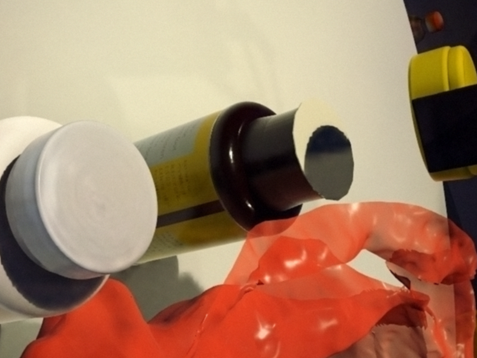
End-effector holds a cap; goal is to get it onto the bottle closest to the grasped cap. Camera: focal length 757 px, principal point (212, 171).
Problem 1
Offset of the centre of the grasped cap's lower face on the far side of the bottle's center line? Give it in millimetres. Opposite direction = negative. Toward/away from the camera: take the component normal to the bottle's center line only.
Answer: 0.3
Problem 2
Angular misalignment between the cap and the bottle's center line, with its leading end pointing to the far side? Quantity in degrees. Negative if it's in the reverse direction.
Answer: -12
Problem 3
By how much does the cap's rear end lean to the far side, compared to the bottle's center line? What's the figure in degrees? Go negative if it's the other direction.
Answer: 12
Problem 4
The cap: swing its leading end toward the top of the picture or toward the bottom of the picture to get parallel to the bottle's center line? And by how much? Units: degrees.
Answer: 5° down
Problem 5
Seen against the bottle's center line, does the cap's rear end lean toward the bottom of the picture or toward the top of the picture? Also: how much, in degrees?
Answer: 5° down
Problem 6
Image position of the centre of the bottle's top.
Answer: (325, 148)
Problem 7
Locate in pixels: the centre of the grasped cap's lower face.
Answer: (425, 118)
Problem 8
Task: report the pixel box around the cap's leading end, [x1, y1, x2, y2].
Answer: [407, 55, 442, 181]
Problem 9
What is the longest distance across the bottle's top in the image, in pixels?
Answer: 106
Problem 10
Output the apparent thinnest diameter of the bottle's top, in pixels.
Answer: 54
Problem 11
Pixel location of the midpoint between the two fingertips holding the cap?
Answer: (429, 128)
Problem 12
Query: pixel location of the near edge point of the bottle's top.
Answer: (297, 156)
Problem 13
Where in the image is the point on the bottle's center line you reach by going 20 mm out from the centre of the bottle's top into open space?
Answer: (377, 133)
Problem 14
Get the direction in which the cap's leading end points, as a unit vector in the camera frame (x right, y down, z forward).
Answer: [-0.88, 0.16, 0.45]
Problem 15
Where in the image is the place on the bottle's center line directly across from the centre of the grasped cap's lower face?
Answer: (425, 119)
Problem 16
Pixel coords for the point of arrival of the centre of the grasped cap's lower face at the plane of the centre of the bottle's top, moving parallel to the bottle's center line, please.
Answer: (325, 147)
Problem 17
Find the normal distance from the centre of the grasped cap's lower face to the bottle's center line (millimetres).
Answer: 0.4
